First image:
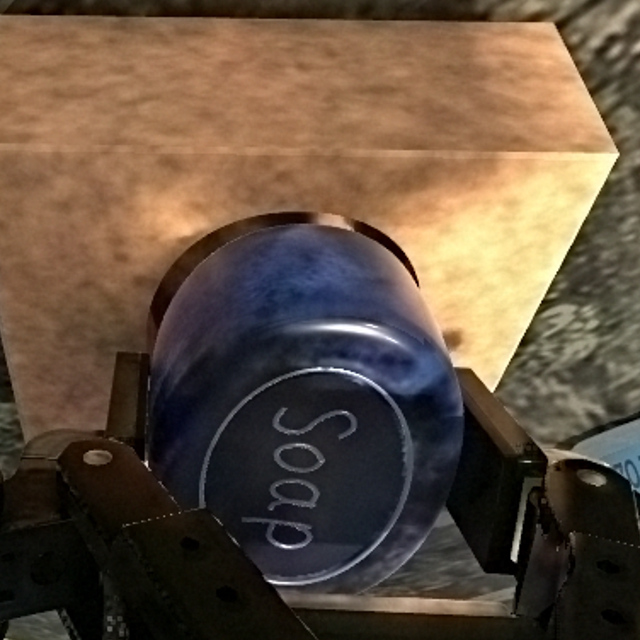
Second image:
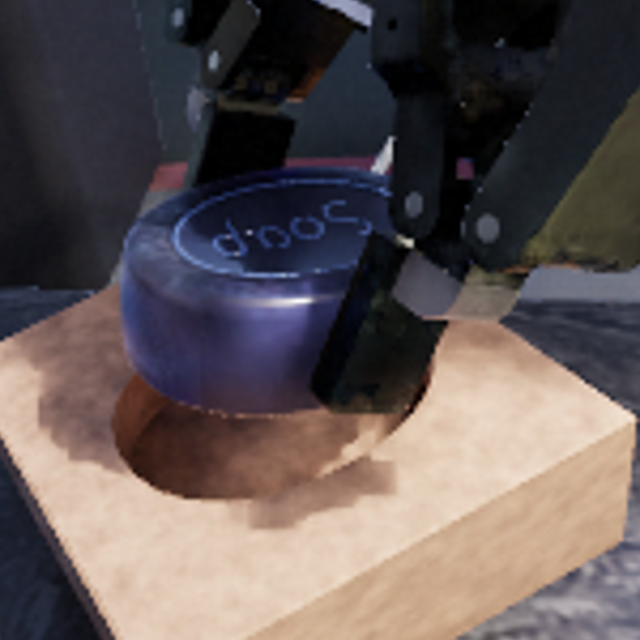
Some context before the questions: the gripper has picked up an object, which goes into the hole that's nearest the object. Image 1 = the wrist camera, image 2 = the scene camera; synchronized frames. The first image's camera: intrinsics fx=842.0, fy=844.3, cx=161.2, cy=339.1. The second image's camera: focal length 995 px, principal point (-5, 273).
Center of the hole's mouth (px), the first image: (278, 345)
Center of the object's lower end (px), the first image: (284, 380)
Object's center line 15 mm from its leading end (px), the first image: (294, 432)
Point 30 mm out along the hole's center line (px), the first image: (288, 466)
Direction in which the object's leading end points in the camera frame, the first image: [0.00, -0.60, 0.80]
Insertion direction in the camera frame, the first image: [0.02, -0.78, 0.63]
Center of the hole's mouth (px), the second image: (267, 387)
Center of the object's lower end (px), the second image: (279, 334)
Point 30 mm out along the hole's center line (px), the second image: (249, 291)
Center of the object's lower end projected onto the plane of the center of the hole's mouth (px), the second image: (287, 376)
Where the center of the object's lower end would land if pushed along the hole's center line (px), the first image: (280, 329)
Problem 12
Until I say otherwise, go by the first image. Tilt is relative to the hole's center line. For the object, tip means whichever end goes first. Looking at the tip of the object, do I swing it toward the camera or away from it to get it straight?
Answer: Toward
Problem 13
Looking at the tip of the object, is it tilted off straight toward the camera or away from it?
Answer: Away
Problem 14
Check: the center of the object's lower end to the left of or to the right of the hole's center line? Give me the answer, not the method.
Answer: Right
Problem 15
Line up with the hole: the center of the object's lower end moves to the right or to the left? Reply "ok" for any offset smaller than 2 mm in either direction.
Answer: ok
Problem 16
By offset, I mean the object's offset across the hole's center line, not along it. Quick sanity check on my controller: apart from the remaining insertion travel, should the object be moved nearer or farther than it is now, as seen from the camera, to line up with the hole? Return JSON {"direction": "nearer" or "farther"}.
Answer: {"direction": "farther"}
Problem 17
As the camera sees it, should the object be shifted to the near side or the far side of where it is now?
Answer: the far side
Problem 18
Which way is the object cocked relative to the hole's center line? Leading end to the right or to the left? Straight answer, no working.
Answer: Left
